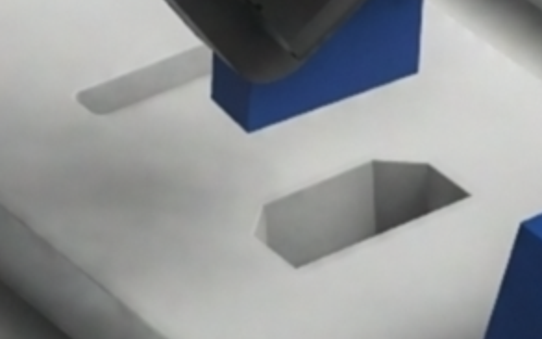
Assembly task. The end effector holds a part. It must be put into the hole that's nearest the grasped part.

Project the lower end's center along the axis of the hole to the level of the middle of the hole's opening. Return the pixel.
(312, 232)
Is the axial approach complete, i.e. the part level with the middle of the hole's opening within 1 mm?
no
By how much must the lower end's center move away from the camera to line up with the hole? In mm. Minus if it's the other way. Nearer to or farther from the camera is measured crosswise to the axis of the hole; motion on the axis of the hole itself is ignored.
+4.0
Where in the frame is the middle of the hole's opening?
(351, 205)
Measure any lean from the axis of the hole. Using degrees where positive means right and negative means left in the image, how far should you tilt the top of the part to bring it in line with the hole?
-5°
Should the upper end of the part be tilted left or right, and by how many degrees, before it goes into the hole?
Left, 5 degrees
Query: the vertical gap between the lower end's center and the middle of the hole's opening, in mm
16.2 mm
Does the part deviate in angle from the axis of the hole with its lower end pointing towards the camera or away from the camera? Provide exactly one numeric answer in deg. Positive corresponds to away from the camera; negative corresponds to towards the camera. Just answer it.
+4
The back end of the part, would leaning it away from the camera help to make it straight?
Yes
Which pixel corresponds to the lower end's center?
(304, 75)
